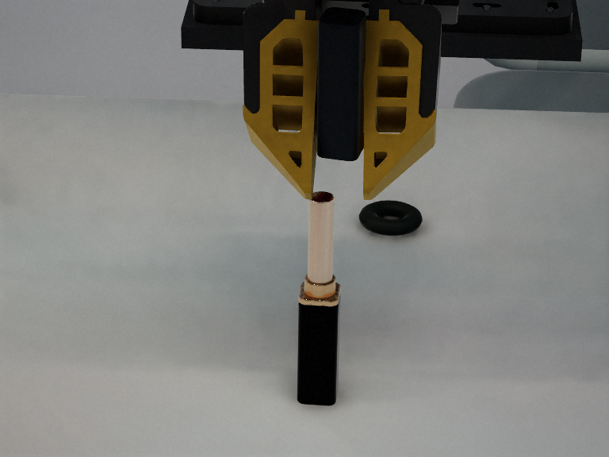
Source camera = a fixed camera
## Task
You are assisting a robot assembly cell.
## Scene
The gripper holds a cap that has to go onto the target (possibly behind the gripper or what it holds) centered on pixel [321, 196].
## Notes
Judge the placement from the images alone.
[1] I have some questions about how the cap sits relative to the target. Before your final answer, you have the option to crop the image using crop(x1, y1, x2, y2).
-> crop(230, 30, 440, 240)
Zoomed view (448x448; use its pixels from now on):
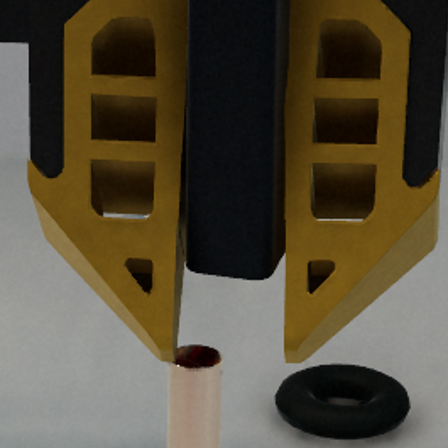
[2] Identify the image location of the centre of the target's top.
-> x=195, y=356
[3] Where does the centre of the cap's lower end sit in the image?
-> x=236, y=257
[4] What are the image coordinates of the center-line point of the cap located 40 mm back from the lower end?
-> x=238, y=37
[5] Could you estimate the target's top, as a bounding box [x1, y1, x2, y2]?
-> [168, 344, 223, 368]
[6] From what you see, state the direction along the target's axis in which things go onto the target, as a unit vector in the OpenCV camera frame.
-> [-0.01, 0.89, 0.46]
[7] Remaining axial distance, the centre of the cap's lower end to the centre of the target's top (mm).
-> 17.6 mm
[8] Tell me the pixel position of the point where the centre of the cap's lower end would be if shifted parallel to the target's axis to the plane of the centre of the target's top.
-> x=233, y=352
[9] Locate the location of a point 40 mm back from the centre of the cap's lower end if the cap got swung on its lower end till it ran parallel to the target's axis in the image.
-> x=241, y=34
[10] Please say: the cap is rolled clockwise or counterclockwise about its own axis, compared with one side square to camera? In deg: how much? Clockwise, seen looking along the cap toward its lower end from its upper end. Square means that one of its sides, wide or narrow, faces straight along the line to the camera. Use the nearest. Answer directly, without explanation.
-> Clockwise, 14°
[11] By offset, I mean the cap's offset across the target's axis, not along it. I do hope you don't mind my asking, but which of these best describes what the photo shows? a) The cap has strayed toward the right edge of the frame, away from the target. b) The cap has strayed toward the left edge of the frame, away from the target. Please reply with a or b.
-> a
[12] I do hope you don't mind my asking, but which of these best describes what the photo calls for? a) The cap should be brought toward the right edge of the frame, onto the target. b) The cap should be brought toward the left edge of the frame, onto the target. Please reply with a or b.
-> b
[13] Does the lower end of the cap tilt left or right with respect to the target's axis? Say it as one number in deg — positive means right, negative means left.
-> 1
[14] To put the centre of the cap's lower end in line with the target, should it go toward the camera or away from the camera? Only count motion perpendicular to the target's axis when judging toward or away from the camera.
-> Toward
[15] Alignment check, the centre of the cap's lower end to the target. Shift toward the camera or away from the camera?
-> Toward
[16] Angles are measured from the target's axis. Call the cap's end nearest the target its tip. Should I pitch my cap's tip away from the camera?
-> No.
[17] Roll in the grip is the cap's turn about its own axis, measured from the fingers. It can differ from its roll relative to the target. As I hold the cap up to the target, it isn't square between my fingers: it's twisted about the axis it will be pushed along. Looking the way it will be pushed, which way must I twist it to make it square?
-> Counterclockwise
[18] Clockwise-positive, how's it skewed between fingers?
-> +11°
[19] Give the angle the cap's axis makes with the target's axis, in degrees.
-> 2°
